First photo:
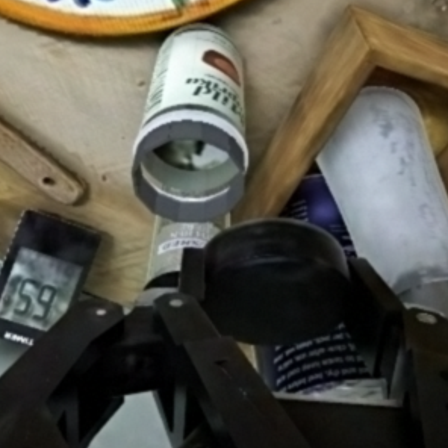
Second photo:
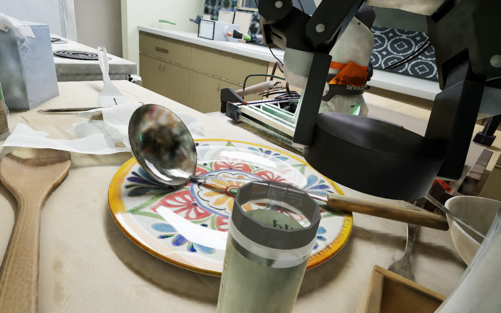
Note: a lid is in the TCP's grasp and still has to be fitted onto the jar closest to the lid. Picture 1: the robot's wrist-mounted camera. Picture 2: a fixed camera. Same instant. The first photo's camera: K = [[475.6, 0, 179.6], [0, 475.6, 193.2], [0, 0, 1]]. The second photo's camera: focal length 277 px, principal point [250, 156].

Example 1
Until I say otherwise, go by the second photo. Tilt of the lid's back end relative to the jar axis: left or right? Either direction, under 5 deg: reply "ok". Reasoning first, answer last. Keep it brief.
Leading end at [361, 166]
10 mm back along its center line: [369, 144]
If it were straight, that would be at [369, 144]
The difference has a component of 0.4 px right
At about 2.59 px/mm, that's 0.4 / 2.59 = 0.2 mm
Its back end leans asin(0.2 / 10) = 1° that way, so its leading end points left
Final answer: ok

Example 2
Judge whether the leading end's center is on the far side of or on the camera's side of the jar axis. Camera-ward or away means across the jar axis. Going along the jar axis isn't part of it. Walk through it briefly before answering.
The second photo: leading end at [361, 166], jar at [277, 202]
The first photo: leading end at [269, 268], jar at [188, 183]
Let g be the gap along the axis, d the offset away from the second photo's camera, and s the offset to the right in the second photo
s ≈ 31.9 mm
In the second photo it looks 23.6 mm out along the axis: 0.84 g + 0.53 d - 0.07 s = 23.6
In the first photo it looks 27.3 mm out along the axis: 0.65 g - 0.76 d + 0.07 s = 27.3
Solving: g = 33.5 mm, d = -4.3 mm
Final answer: camera's side

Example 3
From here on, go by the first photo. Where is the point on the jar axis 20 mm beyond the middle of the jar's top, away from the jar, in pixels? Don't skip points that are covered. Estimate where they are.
[184, 219]

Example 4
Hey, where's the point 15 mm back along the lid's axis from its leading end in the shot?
[273, 304]

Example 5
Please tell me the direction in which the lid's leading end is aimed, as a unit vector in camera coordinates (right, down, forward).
[0.06, -0.66, 0.75]

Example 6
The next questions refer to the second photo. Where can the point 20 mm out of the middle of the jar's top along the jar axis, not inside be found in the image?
[285, 168]

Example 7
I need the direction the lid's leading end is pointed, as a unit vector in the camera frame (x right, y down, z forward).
[-0.17, 0.89, 0.41]

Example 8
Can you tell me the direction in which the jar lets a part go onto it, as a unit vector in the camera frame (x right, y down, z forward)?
[-0.15, 0.90, 0.41]

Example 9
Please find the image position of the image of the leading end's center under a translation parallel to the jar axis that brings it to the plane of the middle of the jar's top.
[339, 227]

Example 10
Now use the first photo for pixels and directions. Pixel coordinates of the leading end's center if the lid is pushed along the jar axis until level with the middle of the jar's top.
[264, 204]

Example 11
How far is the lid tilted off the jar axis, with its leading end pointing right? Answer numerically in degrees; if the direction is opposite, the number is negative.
-1
